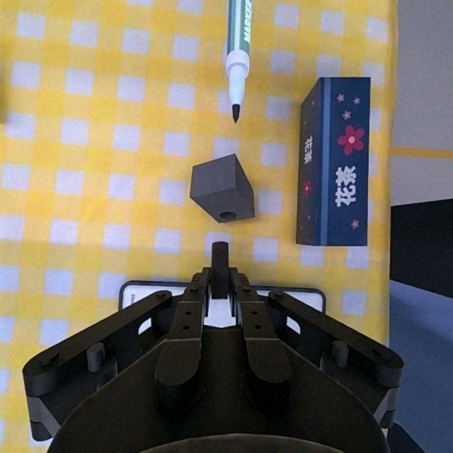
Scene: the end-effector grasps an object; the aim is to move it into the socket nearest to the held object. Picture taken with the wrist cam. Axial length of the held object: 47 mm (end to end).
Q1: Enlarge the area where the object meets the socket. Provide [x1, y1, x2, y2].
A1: [140, 180, 280, 320]
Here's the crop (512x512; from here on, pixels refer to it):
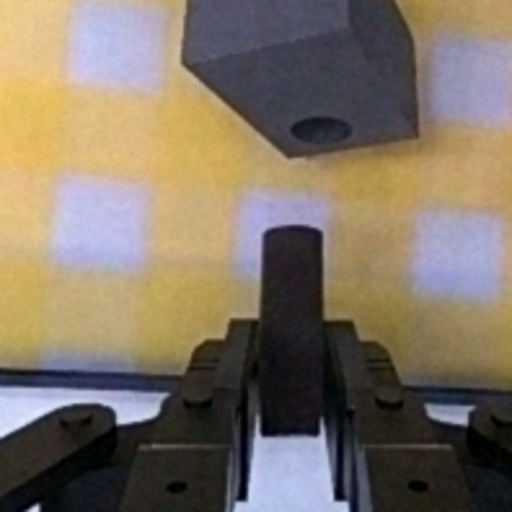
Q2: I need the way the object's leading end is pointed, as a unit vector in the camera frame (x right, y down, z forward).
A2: [-0.01, -0.89, 0.46]
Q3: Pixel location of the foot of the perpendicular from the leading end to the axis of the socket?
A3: [320, 232]
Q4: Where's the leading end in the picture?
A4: [292, 233]
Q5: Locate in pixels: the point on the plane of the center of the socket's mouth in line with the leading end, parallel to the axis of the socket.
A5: [295, 132]
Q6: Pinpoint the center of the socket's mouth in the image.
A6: [321, 130]
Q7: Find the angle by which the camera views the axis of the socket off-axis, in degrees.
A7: 64°
